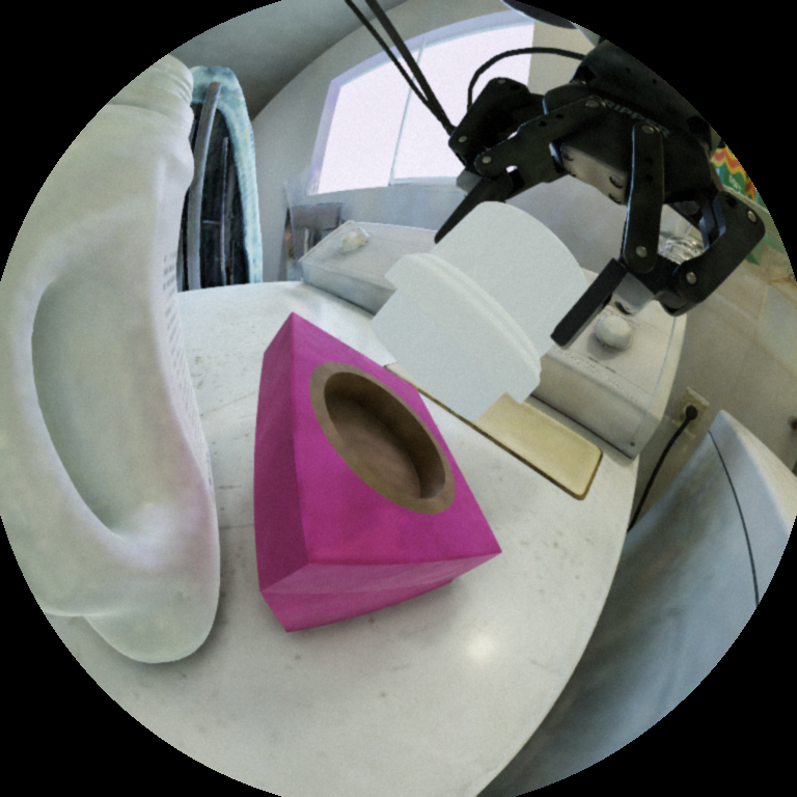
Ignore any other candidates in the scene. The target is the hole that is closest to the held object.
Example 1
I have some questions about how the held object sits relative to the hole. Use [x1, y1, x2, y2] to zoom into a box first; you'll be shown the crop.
[230, 260, 640, 670]
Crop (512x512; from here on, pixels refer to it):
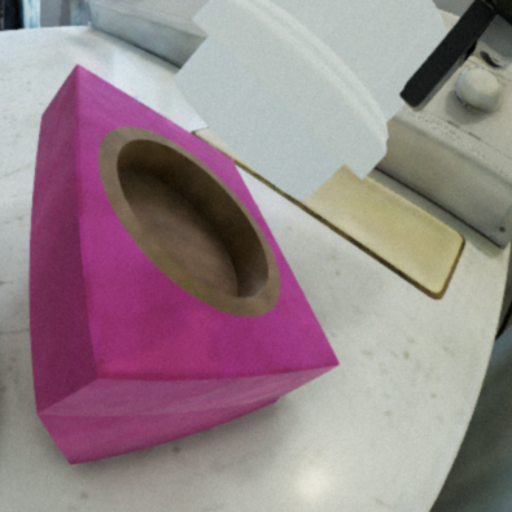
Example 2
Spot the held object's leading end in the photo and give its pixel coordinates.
[243, 135]
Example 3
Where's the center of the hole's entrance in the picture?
[200, 211]
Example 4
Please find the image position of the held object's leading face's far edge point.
[253, 128]
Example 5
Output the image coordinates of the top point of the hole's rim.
[132, 140]
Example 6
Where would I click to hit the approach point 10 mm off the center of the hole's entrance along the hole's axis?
[222, 190]
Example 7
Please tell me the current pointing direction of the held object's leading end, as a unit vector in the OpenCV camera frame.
[-0.66, 0.69, 0.30]
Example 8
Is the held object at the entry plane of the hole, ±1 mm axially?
No
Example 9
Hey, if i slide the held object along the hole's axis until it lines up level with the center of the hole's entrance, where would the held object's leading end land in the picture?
[196, 181]
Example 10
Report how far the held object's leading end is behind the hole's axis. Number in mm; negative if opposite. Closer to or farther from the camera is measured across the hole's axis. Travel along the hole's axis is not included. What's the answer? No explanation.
+15.1
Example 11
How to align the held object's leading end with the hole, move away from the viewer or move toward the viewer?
Toward
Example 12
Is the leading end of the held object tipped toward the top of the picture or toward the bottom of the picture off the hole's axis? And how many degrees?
Down, 2°
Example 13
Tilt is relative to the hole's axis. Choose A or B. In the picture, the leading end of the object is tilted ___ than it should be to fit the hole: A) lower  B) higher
A
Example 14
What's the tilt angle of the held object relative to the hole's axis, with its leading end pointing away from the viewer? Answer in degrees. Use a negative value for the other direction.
-2
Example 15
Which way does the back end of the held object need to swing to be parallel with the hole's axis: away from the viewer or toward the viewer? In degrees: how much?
Toward, 2°
